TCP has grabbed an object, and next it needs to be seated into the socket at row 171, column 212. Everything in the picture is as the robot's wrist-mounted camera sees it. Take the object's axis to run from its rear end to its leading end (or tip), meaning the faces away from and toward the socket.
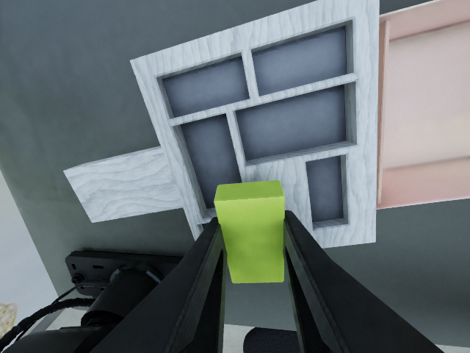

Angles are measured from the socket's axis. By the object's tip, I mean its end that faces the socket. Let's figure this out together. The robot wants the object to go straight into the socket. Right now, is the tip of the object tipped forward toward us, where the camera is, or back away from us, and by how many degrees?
Forward toward us, 9 degrees.
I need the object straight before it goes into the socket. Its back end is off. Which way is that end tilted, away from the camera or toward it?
Away from the camera.
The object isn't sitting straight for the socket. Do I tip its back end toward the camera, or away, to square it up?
Toward
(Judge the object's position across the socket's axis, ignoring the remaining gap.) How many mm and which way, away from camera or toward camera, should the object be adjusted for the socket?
17.9 mm toward the camera.
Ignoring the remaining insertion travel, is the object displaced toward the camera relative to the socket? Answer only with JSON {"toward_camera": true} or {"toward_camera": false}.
{"toward_camera": false}
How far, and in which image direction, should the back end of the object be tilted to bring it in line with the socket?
5° to the left
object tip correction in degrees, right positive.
5
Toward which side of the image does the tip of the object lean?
Left
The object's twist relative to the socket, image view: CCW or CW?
CW
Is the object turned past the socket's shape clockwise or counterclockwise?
clockwise
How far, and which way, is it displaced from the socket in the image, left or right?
29.3 mm right
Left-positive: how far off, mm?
-29.3 mm
